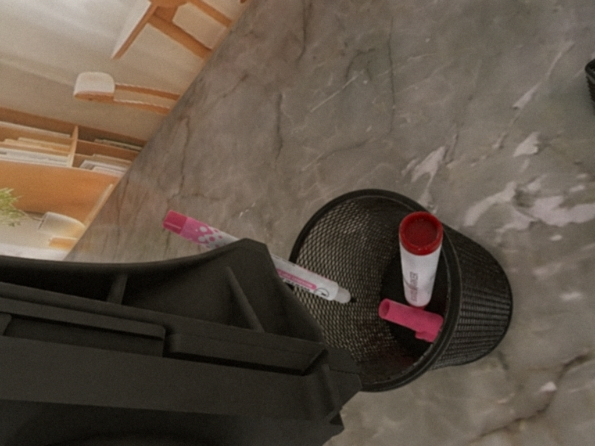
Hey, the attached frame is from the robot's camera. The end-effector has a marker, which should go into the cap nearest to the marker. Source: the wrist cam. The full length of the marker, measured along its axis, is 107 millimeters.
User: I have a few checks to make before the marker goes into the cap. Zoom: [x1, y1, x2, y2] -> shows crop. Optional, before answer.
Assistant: [310, 260, 410, 360]
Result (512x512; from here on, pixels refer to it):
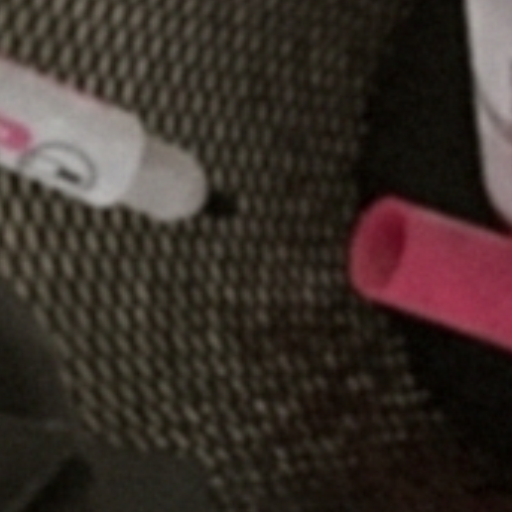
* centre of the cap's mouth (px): (378, 246)
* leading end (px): (237, 214)
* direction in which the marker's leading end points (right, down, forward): [0.86, 0.42, 0.28]
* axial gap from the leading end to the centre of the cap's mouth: 17 mm
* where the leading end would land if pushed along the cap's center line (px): (374, 262)

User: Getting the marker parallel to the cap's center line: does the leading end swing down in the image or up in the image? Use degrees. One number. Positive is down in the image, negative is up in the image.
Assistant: -4

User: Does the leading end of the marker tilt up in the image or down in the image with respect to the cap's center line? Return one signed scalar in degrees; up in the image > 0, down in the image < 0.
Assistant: -4

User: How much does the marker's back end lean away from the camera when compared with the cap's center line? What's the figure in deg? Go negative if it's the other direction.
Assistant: -1
